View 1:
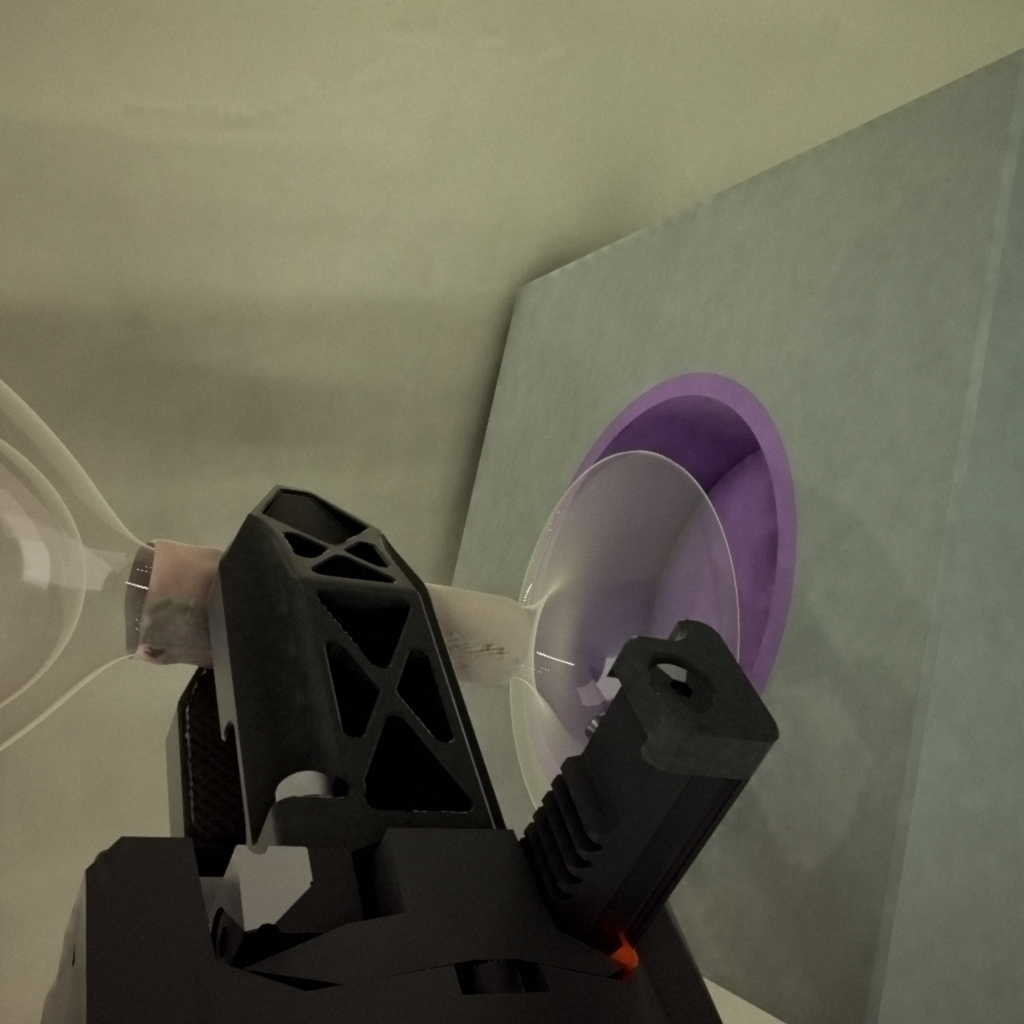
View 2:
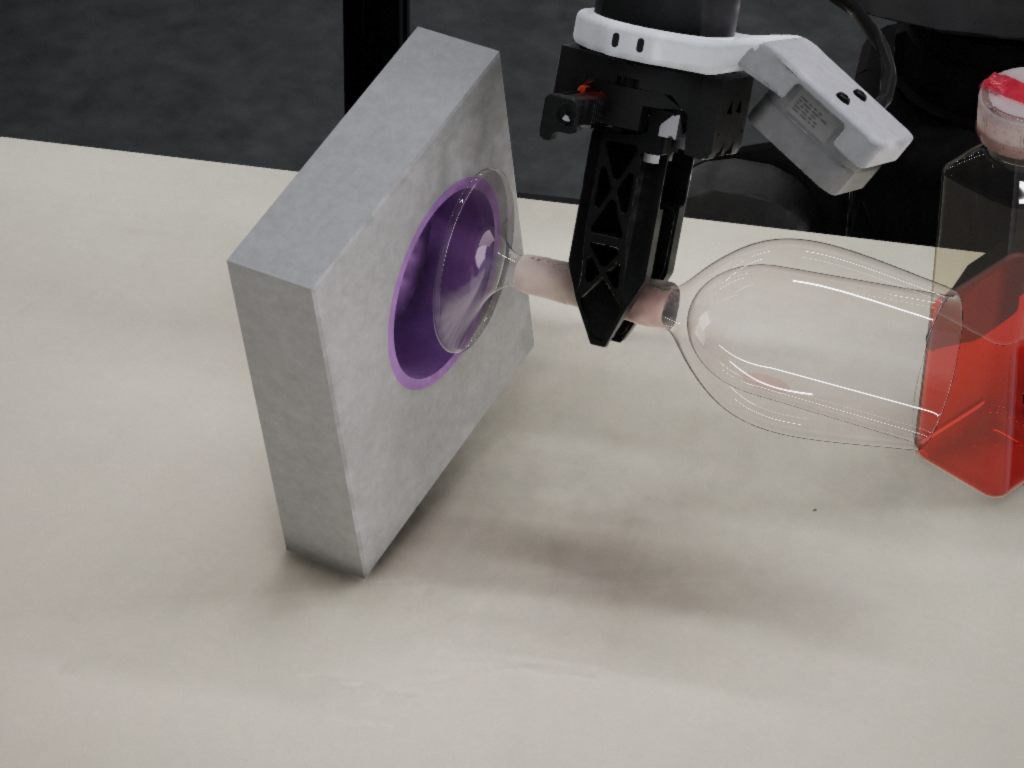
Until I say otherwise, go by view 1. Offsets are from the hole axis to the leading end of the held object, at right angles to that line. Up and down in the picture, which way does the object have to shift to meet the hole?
Up
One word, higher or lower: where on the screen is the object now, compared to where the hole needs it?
lower
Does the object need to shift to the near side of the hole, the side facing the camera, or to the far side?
far
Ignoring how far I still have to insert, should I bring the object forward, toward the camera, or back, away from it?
I should bring it back.
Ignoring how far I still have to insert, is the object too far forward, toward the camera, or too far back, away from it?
It's too far forward.
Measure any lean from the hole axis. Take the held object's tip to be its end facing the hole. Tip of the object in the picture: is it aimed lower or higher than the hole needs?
higher
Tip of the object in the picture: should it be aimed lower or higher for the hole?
lower
